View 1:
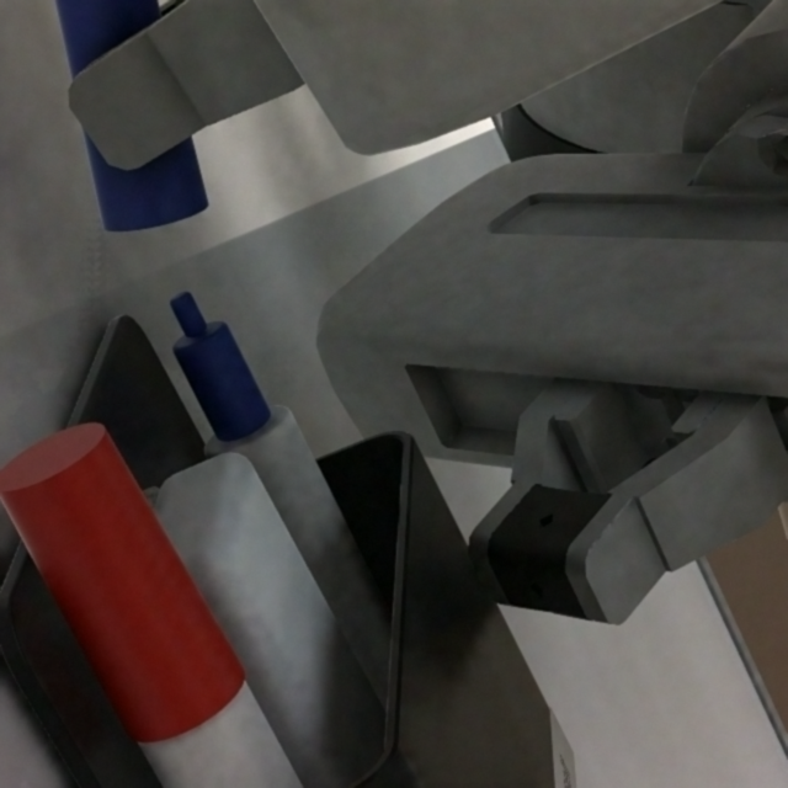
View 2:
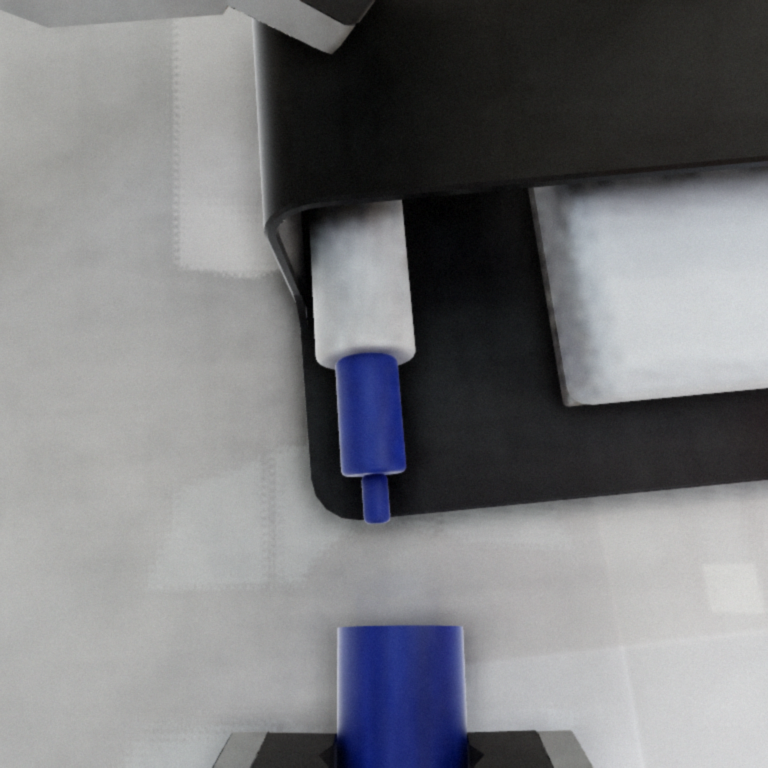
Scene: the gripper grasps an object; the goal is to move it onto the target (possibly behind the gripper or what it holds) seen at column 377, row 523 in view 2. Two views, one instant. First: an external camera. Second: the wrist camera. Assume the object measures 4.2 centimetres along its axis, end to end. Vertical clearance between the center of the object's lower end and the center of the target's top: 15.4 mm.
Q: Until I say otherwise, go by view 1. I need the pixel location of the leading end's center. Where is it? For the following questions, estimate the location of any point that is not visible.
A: [155, 215]
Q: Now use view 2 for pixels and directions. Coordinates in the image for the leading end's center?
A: [400, 627]
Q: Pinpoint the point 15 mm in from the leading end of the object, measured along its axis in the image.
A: [402, 744]
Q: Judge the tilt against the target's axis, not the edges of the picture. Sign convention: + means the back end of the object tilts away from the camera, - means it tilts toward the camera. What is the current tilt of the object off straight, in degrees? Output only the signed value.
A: -13.7
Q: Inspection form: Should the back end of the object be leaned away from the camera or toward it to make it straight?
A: The back end should be leaned 13.7° away from the camera.
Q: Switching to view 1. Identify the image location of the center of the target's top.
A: [178, 295]
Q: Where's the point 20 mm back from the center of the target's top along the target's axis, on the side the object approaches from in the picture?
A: [126, 197]
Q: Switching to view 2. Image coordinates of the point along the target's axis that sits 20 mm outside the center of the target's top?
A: [388, 654]
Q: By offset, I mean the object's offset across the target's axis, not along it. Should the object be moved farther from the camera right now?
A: Yes
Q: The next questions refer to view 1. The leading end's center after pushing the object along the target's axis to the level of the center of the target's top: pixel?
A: [195, 291]
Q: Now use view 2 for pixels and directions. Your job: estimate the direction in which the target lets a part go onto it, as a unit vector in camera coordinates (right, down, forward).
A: [-0.09, -0.97, 0.21]
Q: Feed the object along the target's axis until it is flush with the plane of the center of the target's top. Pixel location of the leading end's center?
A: [390, 523]
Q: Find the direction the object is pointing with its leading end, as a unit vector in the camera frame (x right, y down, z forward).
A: [-0.01, -0.90, 0.43]
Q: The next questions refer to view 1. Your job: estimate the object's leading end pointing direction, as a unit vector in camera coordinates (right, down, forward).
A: [0.19, 0.94, 0.29]
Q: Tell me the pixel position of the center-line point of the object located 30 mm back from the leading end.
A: [117, 47]
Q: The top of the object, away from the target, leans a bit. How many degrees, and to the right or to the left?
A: 14.5° to the right
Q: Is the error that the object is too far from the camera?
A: No
